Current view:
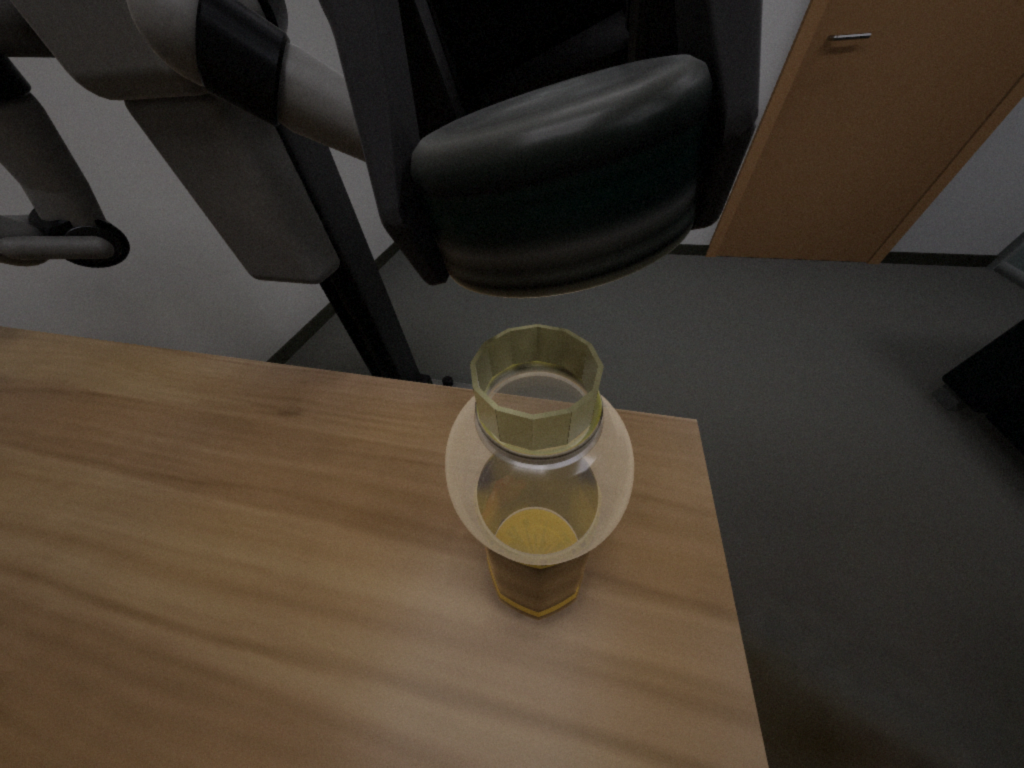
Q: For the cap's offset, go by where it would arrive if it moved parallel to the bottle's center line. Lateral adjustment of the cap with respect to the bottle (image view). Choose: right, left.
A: Left
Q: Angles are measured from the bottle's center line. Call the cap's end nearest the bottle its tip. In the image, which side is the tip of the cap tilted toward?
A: Right
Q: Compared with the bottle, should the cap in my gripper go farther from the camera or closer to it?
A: It should go farther from the camera.
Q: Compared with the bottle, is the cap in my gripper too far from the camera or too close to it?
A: It's too close to the camera.
